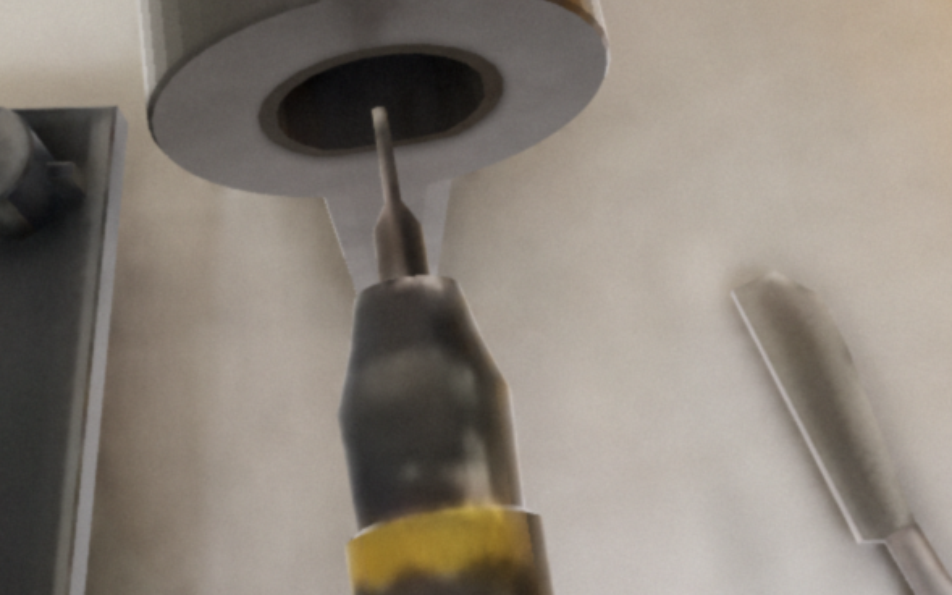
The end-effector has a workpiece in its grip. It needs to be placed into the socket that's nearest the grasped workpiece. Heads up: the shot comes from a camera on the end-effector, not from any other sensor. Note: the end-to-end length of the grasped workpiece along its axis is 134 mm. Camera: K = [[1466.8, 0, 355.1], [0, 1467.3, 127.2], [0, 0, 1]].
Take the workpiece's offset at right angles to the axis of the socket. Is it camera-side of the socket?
Yes.

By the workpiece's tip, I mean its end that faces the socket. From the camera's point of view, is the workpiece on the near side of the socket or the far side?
The near side.
